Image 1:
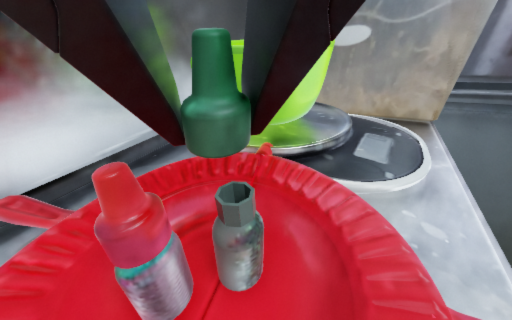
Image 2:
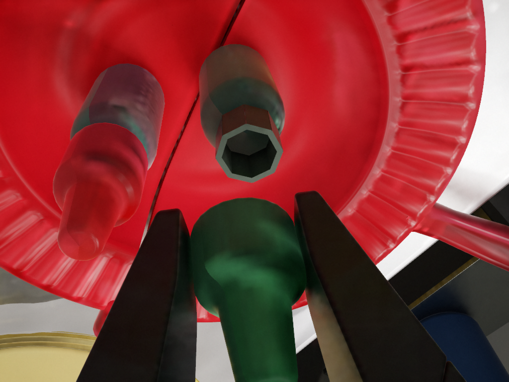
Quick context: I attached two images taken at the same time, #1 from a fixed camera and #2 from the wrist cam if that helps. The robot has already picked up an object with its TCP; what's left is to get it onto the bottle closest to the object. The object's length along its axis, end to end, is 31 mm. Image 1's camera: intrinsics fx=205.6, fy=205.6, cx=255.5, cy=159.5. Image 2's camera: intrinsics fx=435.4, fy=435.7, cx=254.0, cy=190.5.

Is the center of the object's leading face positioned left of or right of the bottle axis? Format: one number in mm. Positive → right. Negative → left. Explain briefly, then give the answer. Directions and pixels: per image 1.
Leading end at (219, 142), bottle at (234, 192)
Gap along the axis ≈ 24.0 mm
Pushed straight on, it lands at (228, 199)
Its miss has a component of 7.3 px left
Scale that way ≈ 2.61 px/mm
Offset = 7.3 / 2.61 = 2.8 mm
Answer: -2.8
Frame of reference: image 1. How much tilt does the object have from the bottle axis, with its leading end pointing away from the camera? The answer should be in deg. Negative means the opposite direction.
6
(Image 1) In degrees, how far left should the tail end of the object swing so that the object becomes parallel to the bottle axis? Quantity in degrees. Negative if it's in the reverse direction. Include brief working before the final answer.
Leading end at (219, 142)
30 mm back along its center line: (204, 32)
If it were straight, that would be at (202, 32)
The difference has a component of 2.6 px right
At about 4.19 px/mm, that's 2.6 / 4.19 = 0.6 mm
Its tail end leans asin(0.6 / 30) = 1° that way, so its leading end points left
Answer: 1
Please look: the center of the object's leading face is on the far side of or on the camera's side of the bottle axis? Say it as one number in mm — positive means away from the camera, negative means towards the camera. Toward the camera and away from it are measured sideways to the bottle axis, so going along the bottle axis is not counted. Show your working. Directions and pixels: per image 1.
Image 1: leading end at (219, 142), bottle at (234, 192)
Image 2: leading end at (242, 233), bottle at (249, 154)
Let g be the gap along the axis, d the offset away from image 1's camera, and s the offset to the right in image 1
s ≈ -2.8 mm
In image 1 it looks 16.6 mm out along the axis: 0.79 g + 0.61 d + 0.01 s = 16.6
In image 2 it looks 15.0 mm out along the axis: 0.5 g - 0.87 d + 0.06 s = 15.0
Solving: g = 23.9 mm, d = -3.7 mm
Answer: -3.7
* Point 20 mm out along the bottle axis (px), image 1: (228, 147)
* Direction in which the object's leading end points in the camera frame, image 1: [0.01, 0.81, 0.58]
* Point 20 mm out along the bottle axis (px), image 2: (255, 204)
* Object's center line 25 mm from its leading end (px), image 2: (254, 352)
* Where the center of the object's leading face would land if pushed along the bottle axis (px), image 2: (237, 168)
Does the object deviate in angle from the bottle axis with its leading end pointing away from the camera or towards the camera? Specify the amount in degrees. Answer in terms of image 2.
Towards, 6 degrees
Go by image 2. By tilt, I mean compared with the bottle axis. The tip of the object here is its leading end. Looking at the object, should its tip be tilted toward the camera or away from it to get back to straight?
away
